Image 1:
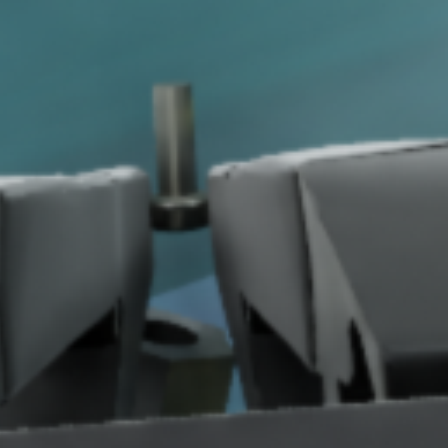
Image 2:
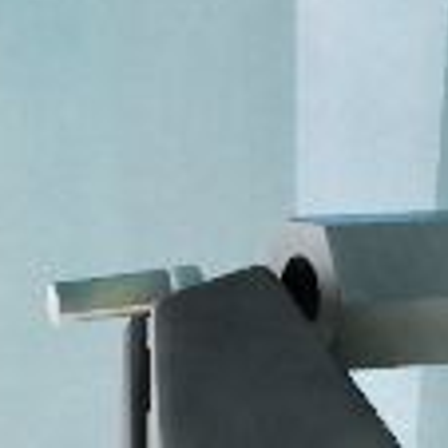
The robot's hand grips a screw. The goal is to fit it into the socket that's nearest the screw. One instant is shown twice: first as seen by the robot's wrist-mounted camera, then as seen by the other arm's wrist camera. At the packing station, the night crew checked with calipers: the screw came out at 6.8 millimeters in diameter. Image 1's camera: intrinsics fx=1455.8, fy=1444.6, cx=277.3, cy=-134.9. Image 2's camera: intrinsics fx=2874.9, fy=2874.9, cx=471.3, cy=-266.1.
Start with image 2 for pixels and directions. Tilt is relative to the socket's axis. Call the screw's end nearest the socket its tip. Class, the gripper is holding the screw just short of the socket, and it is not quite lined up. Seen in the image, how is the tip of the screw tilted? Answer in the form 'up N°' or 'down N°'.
up 4°
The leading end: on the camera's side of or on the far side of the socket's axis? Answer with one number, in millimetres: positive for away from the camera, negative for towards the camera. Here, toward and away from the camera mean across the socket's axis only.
0.2
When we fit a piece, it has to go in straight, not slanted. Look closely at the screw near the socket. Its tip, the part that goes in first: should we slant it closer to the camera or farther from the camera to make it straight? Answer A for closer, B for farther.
B
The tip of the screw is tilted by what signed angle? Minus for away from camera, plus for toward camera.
+14°
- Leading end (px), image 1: (180, 225)
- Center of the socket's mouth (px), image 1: (161, 332)
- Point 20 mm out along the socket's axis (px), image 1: (200, 136)
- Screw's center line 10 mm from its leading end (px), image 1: (175, 126)
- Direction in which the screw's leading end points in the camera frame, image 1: [0.05, 1.00, 0.00]
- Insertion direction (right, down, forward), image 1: [-0.19, 0.98, -0.02]
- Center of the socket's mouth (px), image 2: (299, 294)
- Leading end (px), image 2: (200, 299)
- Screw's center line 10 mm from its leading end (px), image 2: (97, 313)
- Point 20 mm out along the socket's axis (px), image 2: (116, 305)
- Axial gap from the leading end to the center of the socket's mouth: 10.9 mm
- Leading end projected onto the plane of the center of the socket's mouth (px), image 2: (298, 293)
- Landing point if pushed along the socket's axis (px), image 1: (159, 331)
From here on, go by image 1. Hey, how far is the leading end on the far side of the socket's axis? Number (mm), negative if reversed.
0.1
